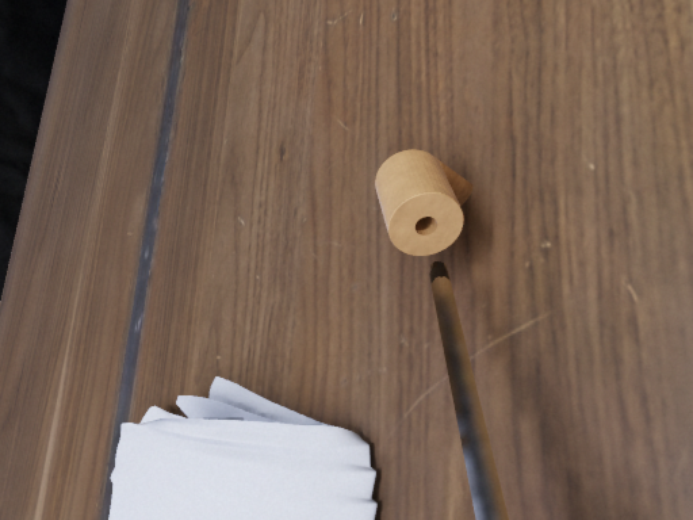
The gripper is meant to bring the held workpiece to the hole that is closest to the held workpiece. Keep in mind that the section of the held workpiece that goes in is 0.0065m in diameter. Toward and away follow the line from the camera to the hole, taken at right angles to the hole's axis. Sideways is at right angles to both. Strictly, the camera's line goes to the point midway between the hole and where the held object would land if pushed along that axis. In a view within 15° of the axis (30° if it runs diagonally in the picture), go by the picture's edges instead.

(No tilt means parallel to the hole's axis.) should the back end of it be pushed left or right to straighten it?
right
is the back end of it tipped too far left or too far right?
left
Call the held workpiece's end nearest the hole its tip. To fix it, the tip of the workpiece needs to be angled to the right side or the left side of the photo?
It needs to be angled to the left side.
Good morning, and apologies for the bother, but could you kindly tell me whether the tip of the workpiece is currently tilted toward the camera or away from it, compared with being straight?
Away
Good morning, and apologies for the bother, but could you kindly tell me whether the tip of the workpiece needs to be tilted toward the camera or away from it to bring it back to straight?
Toward
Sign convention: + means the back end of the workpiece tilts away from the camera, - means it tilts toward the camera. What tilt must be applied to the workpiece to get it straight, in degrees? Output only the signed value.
+8.5
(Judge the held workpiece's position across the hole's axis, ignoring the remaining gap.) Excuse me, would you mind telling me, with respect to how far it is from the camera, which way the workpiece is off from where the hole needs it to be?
Too far from the camera
